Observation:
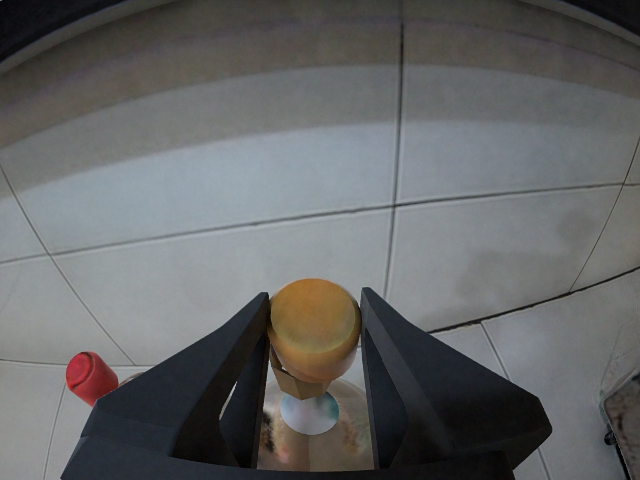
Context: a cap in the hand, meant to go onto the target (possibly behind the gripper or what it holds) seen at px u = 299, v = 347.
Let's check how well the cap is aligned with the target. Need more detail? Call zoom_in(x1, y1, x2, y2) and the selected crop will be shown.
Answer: zoom_in(230, 250, 400, 420)
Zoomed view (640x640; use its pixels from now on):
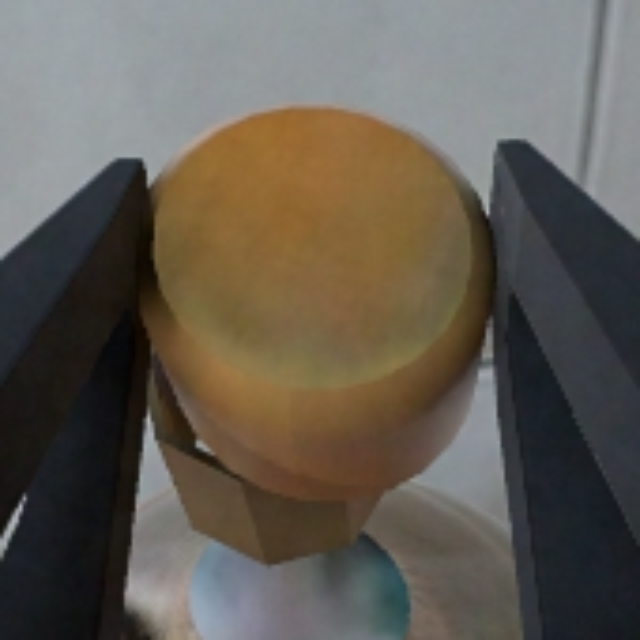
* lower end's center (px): [324, 355]
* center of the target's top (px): [259, 368]
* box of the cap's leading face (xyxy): [171, 222, 478, 501]
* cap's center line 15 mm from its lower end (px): [327, 301]
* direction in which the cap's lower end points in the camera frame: [-0.03, 0.64, 0.77]
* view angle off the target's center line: 32 deg
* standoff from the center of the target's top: 3.4 mm
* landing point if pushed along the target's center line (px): [326, 371]

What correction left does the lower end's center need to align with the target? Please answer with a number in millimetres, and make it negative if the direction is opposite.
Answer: 7.3

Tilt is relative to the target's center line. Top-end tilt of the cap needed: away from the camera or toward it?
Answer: The top end needs tilting 11° away from the camera.

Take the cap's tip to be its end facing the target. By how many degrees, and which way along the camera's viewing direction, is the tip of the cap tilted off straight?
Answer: 11° away from the camera

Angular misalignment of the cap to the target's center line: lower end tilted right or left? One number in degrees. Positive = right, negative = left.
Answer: -3

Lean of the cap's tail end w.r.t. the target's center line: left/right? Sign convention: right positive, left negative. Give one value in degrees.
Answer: 3

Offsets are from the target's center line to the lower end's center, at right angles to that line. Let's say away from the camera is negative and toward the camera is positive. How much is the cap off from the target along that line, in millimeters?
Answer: +2.0 mm
